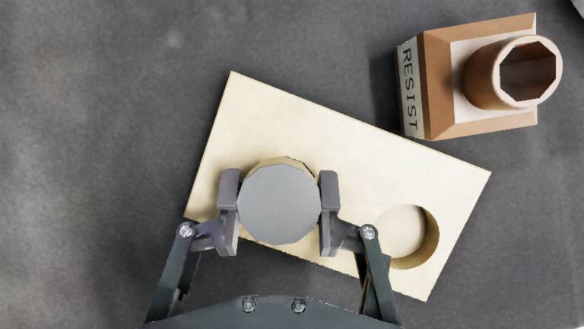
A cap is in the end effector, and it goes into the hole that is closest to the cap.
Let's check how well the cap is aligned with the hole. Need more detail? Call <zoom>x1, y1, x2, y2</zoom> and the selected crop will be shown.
<zoom>170, 130, 320, 280</zoom>
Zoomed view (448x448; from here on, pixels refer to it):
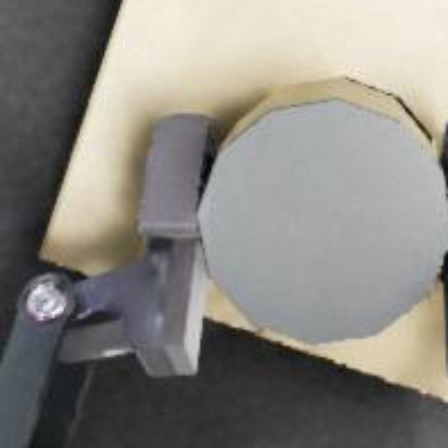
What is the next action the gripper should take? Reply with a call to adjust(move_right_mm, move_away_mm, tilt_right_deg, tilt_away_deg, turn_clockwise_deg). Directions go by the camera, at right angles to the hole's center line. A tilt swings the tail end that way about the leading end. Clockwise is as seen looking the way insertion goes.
adjust(0.6, 3.0, 0, 1, 0)
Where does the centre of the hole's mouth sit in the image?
(332, 186)
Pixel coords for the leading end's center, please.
(329, 184)
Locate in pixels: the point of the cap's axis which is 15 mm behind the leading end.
(326, 210)
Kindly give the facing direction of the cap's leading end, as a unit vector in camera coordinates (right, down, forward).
[-0.01, -0.16, 0.99]
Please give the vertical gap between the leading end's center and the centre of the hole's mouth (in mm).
10
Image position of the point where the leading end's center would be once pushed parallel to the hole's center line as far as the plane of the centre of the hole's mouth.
(331, 169)
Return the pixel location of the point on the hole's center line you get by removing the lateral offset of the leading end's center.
(330, 202)
